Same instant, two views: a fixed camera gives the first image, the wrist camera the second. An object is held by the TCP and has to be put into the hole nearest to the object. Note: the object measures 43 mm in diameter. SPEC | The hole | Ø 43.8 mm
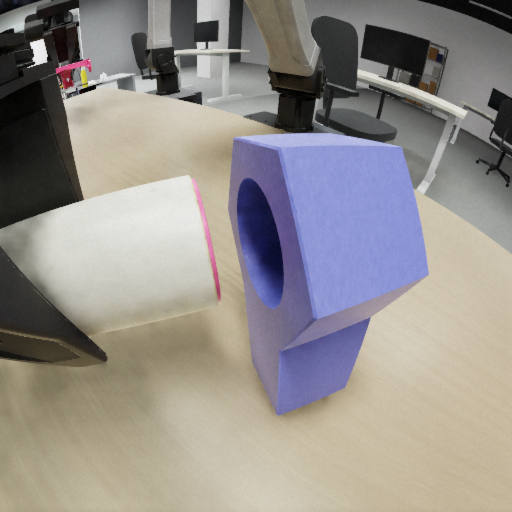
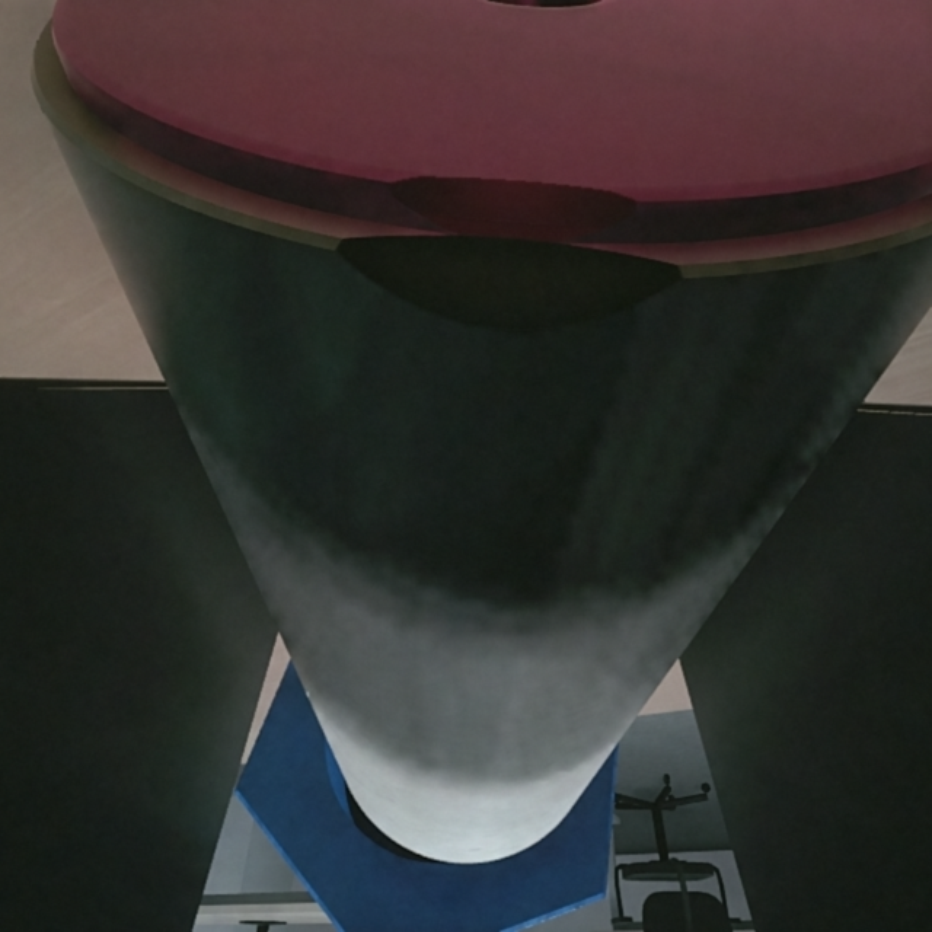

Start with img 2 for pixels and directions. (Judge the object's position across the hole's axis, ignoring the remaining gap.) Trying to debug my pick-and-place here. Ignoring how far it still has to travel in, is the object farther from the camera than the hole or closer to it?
Closer

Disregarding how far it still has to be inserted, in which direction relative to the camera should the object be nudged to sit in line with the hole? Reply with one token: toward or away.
away

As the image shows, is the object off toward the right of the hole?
Yes

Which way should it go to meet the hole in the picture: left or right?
Left

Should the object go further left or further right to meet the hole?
left

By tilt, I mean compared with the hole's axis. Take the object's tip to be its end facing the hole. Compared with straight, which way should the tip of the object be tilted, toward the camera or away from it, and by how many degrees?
Away from the camera, 2°

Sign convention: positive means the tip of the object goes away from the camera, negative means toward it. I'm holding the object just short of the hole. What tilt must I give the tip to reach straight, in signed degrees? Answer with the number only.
2

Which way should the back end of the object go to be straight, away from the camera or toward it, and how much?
Toward the camera, 2 degrees.
